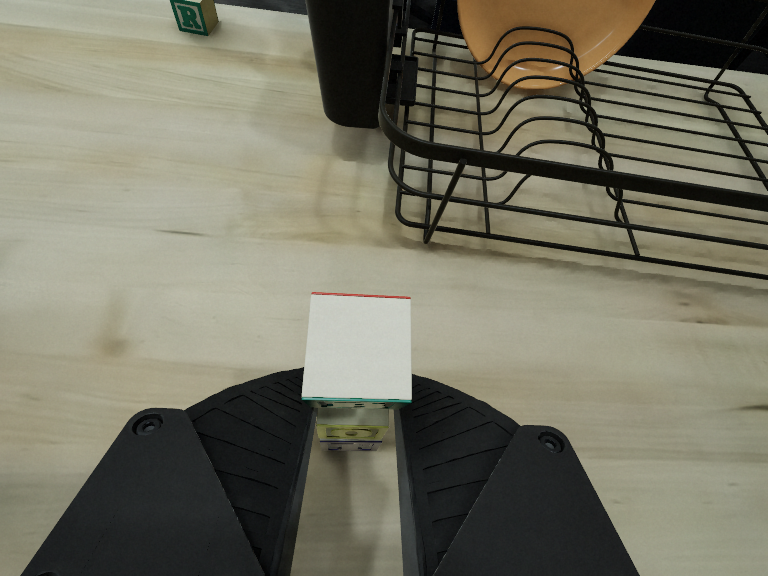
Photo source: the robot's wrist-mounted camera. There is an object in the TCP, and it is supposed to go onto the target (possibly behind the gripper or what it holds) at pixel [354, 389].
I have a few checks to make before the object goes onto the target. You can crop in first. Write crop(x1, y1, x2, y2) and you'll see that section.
crop(240, 280, 410, 450)
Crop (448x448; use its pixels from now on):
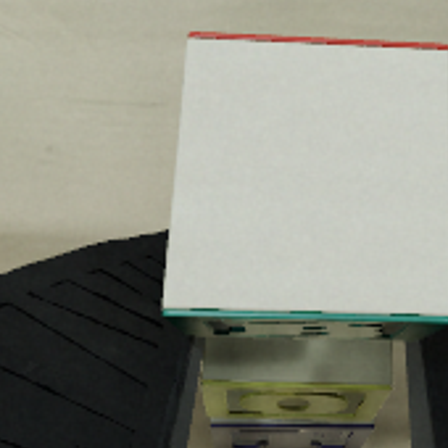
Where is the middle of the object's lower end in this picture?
(307, 219)
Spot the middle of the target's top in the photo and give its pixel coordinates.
(301, 289)
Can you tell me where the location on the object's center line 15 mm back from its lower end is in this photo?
(311, 197)
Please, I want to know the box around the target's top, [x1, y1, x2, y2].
[199, 195, 393, 391]
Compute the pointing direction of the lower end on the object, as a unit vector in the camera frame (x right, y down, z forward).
[-0.09, 0.36, 0.93]
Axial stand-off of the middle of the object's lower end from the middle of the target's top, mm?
32 mm
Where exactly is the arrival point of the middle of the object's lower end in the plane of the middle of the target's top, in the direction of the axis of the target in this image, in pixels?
(297, 288)
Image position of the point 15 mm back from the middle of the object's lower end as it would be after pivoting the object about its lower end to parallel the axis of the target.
(313, 177)
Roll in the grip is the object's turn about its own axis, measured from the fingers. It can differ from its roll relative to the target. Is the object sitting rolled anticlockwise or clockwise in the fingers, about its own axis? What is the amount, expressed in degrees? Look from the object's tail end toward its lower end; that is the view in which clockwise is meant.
anticlockwise, 1°
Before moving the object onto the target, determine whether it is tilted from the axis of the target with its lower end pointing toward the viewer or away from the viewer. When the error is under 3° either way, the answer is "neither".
away
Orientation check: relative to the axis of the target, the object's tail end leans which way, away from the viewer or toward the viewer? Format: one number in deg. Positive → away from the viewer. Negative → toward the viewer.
-10
